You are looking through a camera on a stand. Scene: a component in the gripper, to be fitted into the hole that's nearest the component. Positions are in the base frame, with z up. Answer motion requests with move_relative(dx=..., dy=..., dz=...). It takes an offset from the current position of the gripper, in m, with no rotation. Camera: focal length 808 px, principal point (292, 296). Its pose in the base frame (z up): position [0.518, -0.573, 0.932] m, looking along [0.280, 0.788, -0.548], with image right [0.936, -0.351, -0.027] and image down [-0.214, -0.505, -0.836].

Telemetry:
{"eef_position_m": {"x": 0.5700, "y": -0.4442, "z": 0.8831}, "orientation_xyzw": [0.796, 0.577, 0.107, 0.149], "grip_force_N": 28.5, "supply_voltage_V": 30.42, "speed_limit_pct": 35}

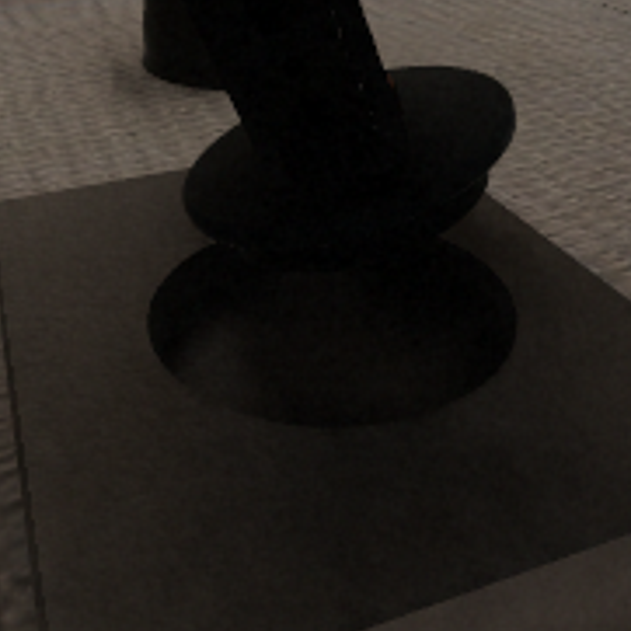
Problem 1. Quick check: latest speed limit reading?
35%
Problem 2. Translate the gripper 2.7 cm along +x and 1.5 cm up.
move_relative(dx=0.0270, dy=0.0000, dz=0.0150)
